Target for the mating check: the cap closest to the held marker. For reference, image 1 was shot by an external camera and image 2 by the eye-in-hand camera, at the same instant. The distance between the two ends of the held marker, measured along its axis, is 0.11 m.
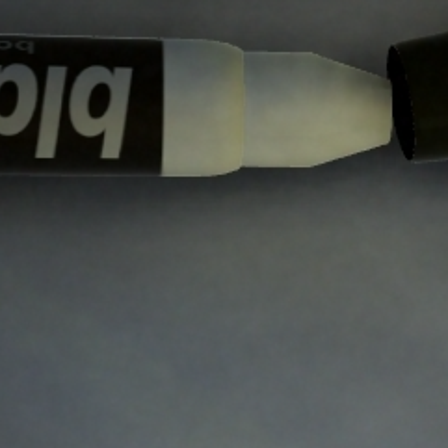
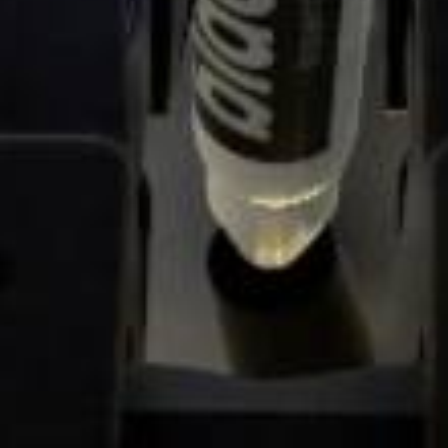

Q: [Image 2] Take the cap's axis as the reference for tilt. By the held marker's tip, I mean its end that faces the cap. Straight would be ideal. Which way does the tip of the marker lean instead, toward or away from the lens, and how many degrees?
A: Away from the lens, 5°
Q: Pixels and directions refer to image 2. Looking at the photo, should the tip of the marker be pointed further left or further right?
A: It should be pointed further right.
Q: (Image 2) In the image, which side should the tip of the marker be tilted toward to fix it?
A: Right
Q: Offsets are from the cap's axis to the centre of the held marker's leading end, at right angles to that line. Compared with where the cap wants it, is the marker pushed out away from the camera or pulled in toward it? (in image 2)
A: Pushed out
